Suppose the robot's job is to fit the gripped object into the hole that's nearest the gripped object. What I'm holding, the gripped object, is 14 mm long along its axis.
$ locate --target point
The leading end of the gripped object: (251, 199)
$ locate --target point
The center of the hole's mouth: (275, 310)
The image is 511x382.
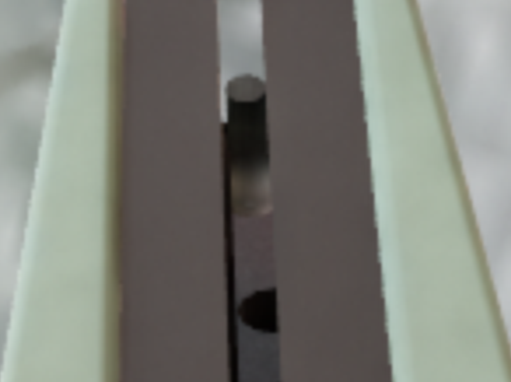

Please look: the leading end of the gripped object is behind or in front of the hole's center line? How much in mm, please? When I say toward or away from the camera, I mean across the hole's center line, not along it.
2.3 mm behind

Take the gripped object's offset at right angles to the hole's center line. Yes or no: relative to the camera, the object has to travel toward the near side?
Yes

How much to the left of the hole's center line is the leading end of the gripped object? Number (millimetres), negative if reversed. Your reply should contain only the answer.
+1.7

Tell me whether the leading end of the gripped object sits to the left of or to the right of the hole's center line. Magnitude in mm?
1.7 mm left

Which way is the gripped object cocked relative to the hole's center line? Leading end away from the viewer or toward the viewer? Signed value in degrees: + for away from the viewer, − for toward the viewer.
+12.5
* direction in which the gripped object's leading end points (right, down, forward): [0.08, 0.74, 0.67]
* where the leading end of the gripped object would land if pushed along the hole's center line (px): (256, 296)
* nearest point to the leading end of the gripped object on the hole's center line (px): (271, 212)
